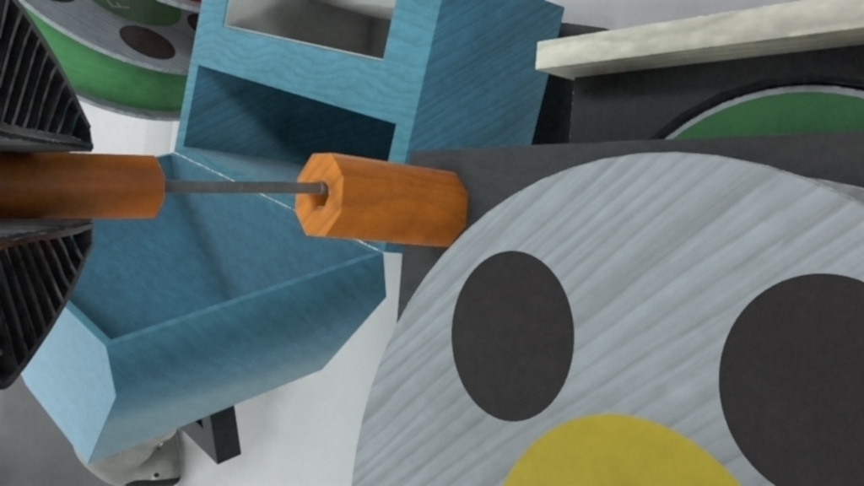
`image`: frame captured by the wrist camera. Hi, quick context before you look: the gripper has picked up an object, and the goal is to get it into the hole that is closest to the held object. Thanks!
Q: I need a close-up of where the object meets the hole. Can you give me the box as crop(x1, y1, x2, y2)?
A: crop(230, 110, 390, 270)
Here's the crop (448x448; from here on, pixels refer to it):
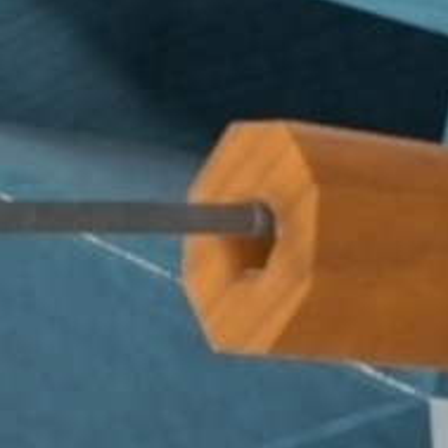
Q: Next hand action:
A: Swing the object's back end 6° up in the image, pivoting on its leading end. Shift the object 2.0 mm down in the image and 5.2 mm away from the camera. Then push it straight in.
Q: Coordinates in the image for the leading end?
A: [271, 219]
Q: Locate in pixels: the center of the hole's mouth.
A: [246, 237]
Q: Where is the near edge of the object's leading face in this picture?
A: [282, 220]
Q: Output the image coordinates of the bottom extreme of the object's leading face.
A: [271, 238]
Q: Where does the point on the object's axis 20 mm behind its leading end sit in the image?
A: [84, 217]
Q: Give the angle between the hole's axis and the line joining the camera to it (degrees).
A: 56°
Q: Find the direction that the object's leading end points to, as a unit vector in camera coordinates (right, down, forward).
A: [0.75, -0.03, 0.66]
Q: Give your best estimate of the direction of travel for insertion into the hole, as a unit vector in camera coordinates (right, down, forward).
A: [0.75, 0.07, 0.66]
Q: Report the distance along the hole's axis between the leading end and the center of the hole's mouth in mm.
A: 0.9 mm
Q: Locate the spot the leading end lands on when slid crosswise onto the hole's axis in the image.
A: [238, 236]
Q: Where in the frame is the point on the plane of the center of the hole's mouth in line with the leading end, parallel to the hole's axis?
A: [280, 220]
